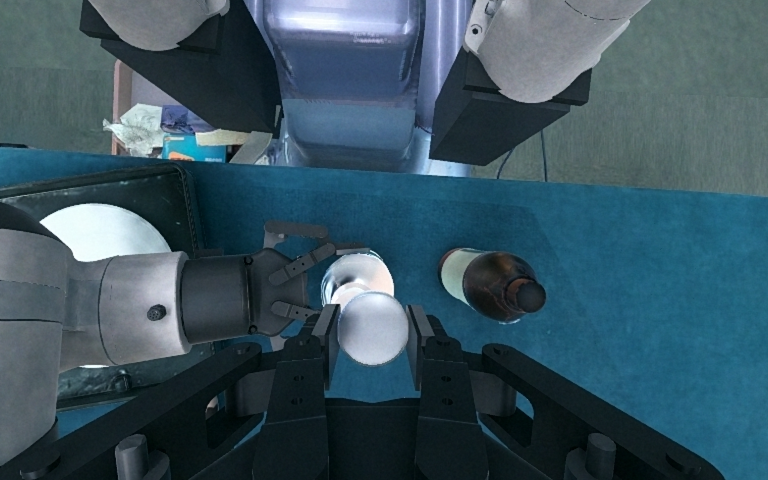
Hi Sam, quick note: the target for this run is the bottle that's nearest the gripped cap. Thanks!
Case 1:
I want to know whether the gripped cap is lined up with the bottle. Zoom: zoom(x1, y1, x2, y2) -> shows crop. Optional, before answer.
zoom(320, 230, 460, 370)
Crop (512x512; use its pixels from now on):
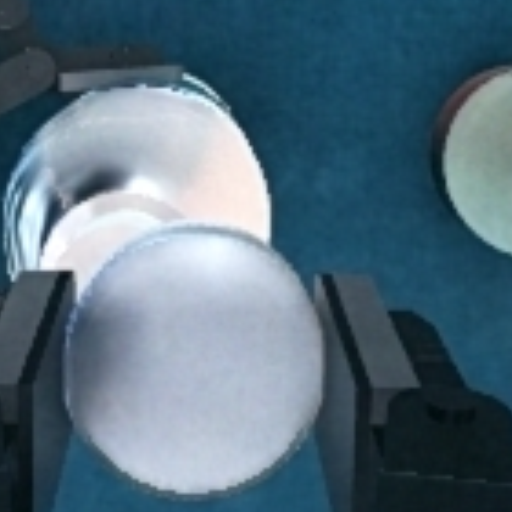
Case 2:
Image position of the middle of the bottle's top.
[119, 296]
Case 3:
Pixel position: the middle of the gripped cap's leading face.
[194, 334]
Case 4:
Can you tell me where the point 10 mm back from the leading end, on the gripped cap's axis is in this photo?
[194, 355]
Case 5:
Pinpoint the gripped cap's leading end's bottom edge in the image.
[194, 451]
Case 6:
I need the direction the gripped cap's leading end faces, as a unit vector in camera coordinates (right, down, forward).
[-0.03, -0.01, 1.00]
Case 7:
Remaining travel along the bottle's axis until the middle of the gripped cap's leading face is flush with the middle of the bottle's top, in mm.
Hard to tell from nearly end-on: probably 40 to 62 mm. A look from the side would help.
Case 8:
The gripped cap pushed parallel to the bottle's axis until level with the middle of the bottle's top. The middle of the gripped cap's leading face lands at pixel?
[192, 270]
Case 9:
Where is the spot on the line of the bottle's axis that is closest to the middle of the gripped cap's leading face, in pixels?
[101, 368]
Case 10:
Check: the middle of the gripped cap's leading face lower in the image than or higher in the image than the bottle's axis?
Higher
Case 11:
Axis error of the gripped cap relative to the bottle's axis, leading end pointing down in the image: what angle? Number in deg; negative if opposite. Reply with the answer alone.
-1
